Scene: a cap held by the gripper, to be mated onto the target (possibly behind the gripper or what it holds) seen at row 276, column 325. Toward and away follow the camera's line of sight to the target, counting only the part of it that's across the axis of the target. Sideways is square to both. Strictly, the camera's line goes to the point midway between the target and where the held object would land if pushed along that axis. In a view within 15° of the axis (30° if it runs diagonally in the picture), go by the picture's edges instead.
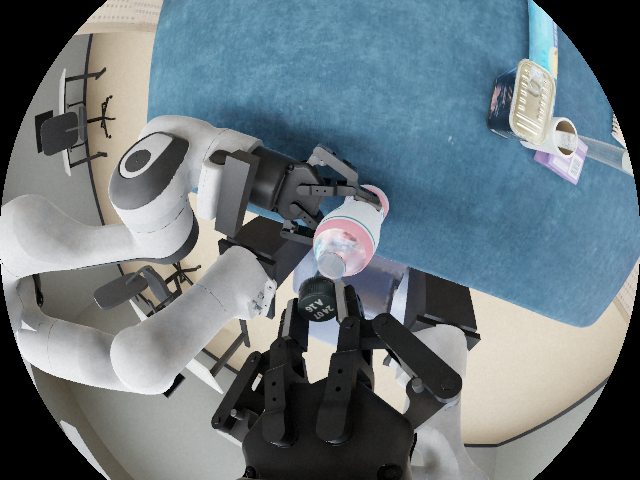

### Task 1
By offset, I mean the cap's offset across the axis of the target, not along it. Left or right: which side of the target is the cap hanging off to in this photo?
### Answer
right
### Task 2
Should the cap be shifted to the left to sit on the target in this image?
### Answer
Yes
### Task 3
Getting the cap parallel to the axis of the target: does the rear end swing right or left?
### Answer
left
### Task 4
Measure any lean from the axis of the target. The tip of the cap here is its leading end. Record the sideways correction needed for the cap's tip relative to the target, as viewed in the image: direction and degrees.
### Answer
Right, 19.8°
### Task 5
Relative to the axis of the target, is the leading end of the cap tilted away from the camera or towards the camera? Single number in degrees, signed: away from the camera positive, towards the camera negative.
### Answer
10.2
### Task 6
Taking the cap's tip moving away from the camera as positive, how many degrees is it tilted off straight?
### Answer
10.2°
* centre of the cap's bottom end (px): [318, 291]
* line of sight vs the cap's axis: 41.3°
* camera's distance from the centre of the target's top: 18.4 cm
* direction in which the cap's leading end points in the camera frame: [0.00, -0.47, 0.88]
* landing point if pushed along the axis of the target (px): [327, 277]
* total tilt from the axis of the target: 22.2°
